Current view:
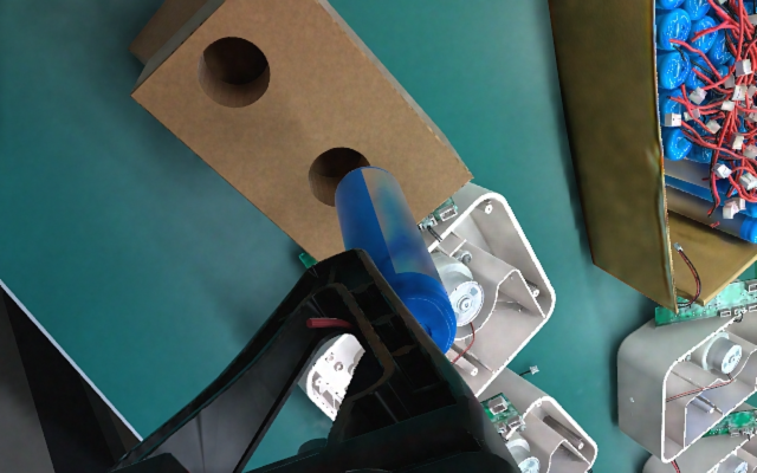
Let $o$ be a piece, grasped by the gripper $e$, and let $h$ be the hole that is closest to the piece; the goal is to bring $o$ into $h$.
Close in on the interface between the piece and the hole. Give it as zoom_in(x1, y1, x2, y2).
zoom_in(230, 100, 510, 380)
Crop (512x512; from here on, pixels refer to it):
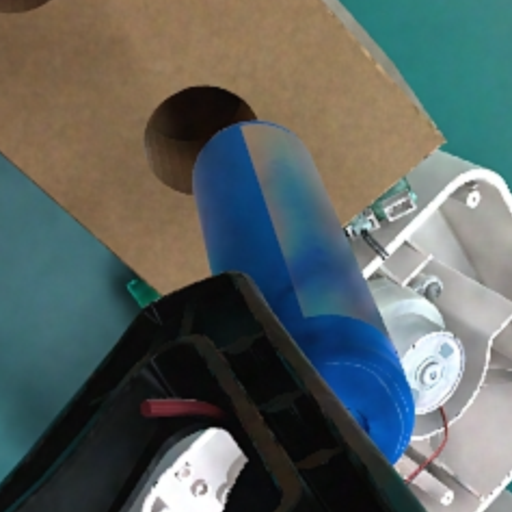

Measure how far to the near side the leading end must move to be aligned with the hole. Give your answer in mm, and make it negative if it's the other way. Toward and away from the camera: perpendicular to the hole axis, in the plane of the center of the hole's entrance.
-4

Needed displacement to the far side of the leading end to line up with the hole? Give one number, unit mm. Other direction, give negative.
4
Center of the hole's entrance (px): (202, 141)
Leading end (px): (252, 175)
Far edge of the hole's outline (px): (218, 193)
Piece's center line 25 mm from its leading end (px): (277, 252)
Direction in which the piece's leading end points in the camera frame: [-0.15, -0.46, 0.88]
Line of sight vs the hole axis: 23.9°
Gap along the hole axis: 25 mm
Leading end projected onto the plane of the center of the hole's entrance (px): (231, 111)
